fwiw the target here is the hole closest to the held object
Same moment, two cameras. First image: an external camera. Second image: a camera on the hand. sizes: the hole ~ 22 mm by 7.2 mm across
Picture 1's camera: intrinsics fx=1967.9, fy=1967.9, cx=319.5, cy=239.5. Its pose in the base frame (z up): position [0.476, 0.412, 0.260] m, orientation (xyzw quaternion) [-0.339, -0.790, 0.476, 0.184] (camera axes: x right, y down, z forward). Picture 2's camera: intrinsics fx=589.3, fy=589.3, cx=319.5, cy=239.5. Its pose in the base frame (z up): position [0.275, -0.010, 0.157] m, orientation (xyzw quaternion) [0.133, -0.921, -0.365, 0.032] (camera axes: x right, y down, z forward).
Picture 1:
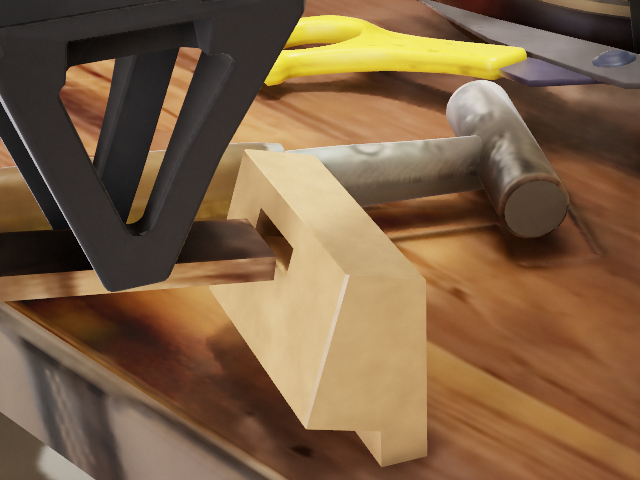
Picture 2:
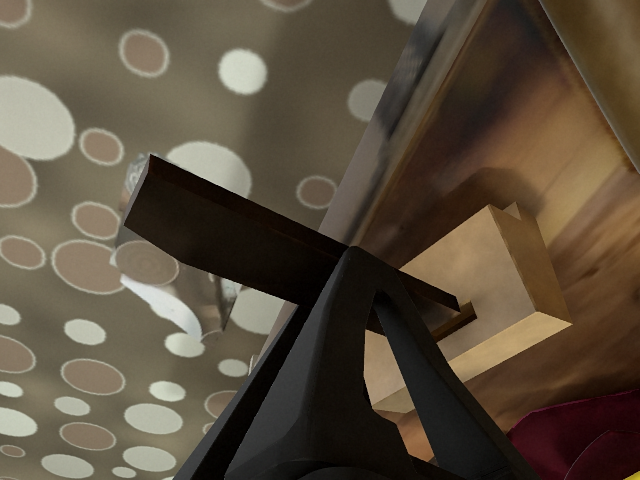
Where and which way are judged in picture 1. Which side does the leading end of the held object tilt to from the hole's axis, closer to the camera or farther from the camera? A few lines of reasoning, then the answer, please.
If it were straight, the held object would be seen about 66° from end-on
It's seen about 68° from end-on
Its back end leans 68 - 66 = 2° farther from the camera, so its leading end points closer to the camera
=> closer
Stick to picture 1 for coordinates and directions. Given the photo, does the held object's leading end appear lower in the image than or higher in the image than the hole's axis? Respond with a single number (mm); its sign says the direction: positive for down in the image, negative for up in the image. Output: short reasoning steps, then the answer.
Leading end at [261, 248], hole at [273, 241]
Gap along the axis ≈ 3.3 mm
Pushed straight in, it lands at [274, 249]
Its miss has a component of 8.1 px down in the image
Scale that way ≈ 4.32 px/mm
Offset = 8.1 / 4.32 = 1.9 mm
=> +1.9
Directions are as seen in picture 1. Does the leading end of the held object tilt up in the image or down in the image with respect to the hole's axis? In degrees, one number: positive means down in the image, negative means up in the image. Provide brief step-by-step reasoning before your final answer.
Leading end at [261, 248]
50 mm back along its center line: [50, 262]
If it were straight, that would be at [53, 233]
The difference has a component of 29.0 px down in the image
At about 4.54 px/mm, that's 29.0 / 4.54 = 6.4 mm
Its back end leans asin(6.4 / 50) = 7° that way, so its leading end points up in the image
=> -7
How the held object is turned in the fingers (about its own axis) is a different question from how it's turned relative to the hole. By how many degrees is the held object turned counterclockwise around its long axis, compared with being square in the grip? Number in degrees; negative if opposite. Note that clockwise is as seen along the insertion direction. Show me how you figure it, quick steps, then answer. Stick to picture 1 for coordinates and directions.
Across its leading end, its midline runs from [259, 260] to [262, 236]
Square in the fingers, that would run from [259, 260] to [262, 237]
So it's rolled about 1° counterclockwise
=> +1
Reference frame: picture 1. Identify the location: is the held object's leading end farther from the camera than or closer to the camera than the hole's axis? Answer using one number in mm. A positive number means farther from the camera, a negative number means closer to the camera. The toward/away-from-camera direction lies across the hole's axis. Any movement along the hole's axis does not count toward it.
-1.0
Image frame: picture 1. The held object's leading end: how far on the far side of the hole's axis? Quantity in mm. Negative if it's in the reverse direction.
-1.0
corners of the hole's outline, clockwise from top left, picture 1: [260, 207], [293, 248], [286, 276], [253, 234]
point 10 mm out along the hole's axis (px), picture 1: [233, 238]
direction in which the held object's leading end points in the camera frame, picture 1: [0.92, -0.06, 0.40]
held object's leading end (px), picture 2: [433, 321]
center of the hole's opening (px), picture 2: [445, 324]
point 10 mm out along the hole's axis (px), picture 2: [424, 318]
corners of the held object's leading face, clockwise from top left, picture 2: [407, 329], [456, 296], [461, 313], [411, 345]
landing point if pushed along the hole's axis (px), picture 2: [440, 323]
